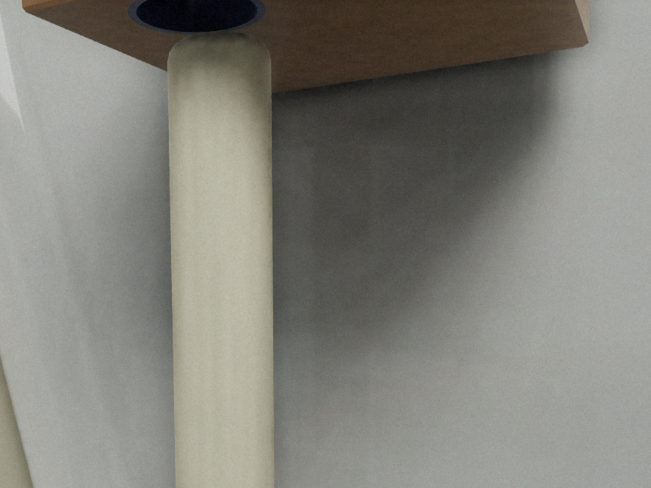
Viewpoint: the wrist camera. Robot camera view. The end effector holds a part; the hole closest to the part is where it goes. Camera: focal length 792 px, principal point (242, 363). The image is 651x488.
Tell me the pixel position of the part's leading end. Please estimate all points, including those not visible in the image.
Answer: (218, 41)

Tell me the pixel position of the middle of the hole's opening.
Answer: (197, 12)

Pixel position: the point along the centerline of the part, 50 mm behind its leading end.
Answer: (224, 401)

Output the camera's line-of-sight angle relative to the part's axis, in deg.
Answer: 73.3 deg

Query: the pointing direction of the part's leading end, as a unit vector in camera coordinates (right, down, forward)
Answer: [-0.01, -1.00, -0.09]

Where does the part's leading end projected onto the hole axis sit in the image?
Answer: (197, 34)

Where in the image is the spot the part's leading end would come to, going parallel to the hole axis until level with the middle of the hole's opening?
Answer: (218, 21)

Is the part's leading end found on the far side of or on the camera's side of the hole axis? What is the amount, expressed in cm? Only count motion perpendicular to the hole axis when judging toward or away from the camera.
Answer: Far side, 0.3 cm

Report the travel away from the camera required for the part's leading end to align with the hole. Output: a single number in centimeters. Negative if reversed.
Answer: -0.3

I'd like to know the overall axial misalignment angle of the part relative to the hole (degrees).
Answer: 0.5 deg
